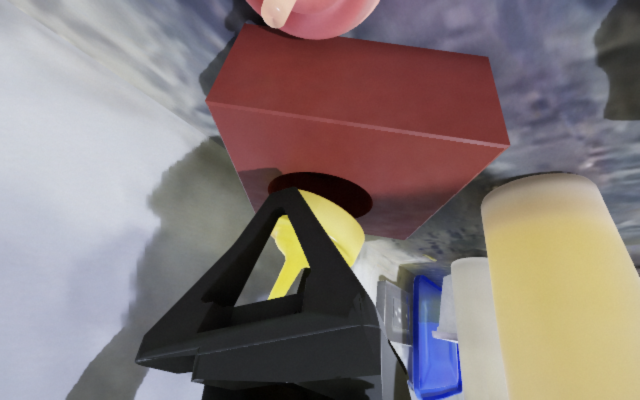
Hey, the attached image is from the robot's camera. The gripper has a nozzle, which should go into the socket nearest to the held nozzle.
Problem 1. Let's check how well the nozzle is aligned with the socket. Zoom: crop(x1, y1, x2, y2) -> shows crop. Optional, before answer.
crop(180, 100, 430, 350)
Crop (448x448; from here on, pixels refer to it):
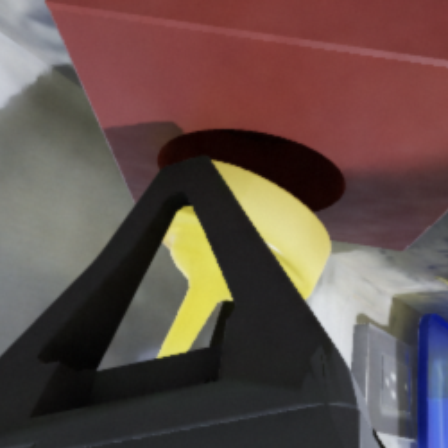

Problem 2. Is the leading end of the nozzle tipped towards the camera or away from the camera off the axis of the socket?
away

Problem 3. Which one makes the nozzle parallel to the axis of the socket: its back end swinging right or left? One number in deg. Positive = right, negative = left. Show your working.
Leading end at (247, 215)
30 mm back along its center line: (201, 298)
If it were straight, that would be at (232, 309)
The difference has a component of 31.9 px left
At about 3.46 px/mm, that's 31.9 / 3.46 = 9.2 mm
Its back end leans asin(9.2 / 30) = 18° that way, so its leading end points right
So: 18

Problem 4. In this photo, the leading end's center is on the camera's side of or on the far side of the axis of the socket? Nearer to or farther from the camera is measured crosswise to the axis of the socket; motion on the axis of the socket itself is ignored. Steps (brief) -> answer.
Leading end at (247, 215), socket at (250, 179)
Gap along the axis ≈ 9.1 mm
Pushed straight in, it lands at (252, 189)
Its miss has a component of 9.6 px away from the camera
Scale that way ≈ 1.38 px/mm
Offset = 9.6 / 1.38 = 7.0 mm
So: far side

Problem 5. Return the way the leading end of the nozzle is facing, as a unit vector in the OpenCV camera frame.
[0.44, -0.76, 0.48]

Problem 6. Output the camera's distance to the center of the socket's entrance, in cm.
14.3 cm

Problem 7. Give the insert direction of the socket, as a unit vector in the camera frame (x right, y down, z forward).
[0.15, -0.88, 0.46]

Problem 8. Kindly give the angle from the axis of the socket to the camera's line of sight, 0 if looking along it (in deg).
63
